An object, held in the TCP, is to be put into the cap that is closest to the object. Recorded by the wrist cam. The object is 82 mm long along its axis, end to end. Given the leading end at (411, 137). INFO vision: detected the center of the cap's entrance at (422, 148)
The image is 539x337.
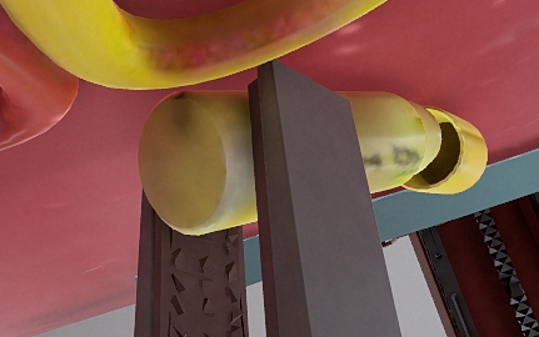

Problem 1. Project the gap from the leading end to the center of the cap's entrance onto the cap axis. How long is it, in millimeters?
8.5 mm
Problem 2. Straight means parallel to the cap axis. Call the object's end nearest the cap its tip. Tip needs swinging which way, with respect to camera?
Away from the camera.
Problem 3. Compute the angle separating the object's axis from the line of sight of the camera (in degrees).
27
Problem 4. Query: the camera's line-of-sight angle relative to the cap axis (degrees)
19
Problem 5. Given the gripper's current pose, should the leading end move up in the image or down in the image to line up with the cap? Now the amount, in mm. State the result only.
2.1 mm down
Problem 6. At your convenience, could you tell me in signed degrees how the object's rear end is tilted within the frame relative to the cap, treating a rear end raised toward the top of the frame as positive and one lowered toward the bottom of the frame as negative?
-11°
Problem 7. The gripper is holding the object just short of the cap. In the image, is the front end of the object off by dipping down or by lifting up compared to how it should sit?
up
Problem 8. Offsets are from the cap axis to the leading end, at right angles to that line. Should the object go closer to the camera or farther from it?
Closer
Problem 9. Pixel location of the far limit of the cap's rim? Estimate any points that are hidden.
(387, 138)
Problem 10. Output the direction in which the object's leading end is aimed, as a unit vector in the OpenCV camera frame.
[0.63, -0.08, 0.78]
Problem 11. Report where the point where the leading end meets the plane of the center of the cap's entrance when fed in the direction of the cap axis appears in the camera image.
(421, 140)
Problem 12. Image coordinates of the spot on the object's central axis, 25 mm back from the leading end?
(362, 142)
